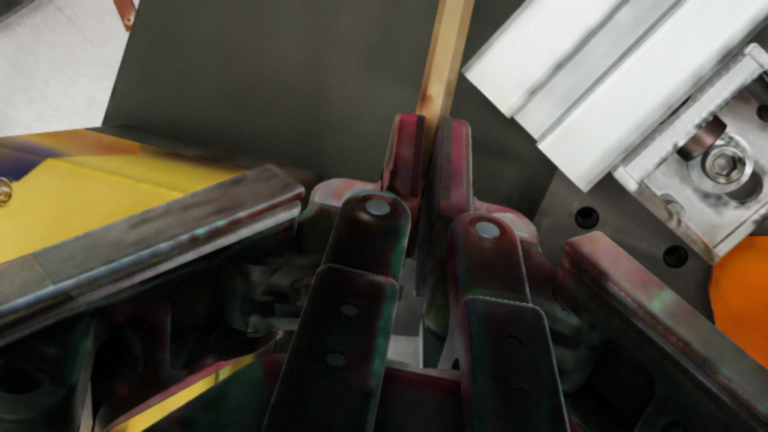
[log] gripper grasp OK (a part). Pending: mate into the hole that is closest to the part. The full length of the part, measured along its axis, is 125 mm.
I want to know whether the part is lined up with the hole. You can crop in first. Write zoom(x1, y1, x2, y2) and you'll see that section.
zoom(350, 230, 450, 330)
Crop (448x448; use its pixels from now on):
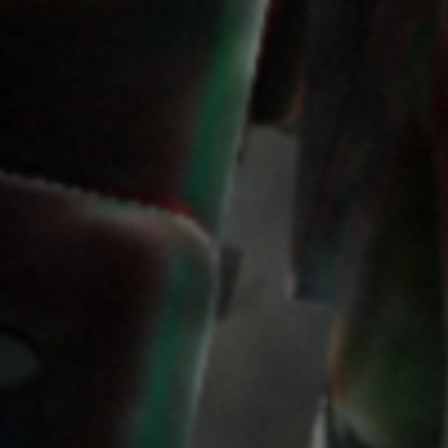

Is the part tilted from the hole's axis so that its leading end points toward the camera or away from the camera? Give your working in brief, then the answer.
If it were straight, the part would be seen about 60° from end-on
It's seen about 75° from end-on
Its rear end leans 75 - 60 = 15° away from the camera, so its leading end points toward the camera
=> Toward

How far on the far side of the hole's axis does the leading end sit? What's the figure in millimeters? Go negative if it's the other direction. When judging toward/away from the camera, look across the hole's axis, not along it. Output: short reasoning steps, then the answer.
Leading end at [231, 110], hole at [190, 273]
Gap along the axis ≈ 4.7 mm
Pushed straight in, it lands at [211, 186]
Its miss has a component of 89.7 px away from the camera
Scale that way ≈ 10.46 px/mm
Offset = 89.7 / 10.46 = 8.6 mm
=> 8.6
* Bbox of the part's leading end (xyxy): [167, 89, 295, 132]
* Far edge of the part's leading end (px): [236, 95]
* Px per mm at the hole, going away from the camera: 10.9
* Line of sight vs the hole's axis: 57°
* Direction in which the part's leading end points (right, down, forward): [-0.20, 0.96, 0.21]
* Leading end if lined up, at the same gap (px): [210, 195]
